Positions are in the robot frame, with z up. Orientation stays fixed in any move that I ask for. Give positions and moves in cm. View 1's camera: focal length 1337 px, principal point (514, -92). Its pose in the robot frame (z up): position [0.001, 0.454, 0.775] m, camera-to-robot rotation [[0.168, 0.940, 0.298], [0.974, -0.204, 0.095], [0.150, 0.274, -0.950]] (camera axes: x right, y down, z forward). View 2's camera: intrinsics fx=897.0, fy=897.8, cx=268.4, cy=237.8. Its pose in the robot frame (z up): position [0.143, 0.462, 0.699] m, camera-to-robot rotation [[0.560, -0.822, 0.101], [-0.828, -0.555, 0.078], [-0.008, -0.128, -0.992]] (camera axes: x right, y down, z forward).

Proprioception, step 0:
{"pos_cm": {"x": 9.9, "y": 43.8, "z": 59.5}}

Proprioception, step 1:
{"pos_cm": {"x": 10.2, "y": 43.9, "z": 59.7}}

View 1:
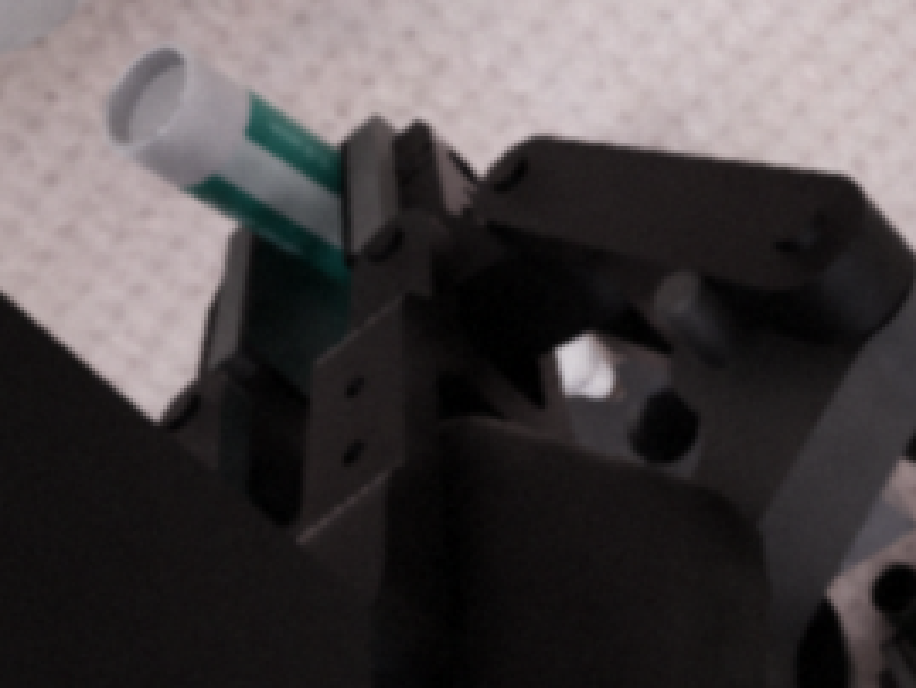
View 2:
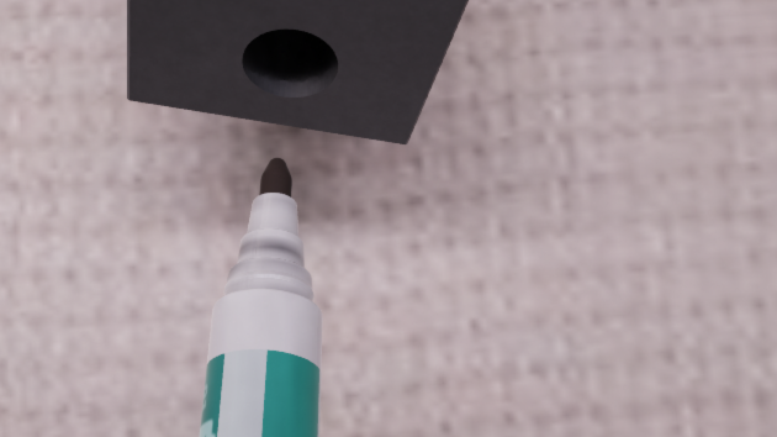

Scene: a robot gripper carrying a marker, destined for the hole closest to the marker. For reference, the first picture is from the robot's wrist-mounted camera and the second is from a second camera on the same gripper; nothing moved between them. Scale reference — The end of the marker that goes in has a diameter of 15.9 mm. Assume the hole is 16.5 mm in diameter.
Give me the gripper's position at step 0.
{"x": 9.9, "y": 43.8, "z": 59.5}

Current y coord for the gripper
43.9
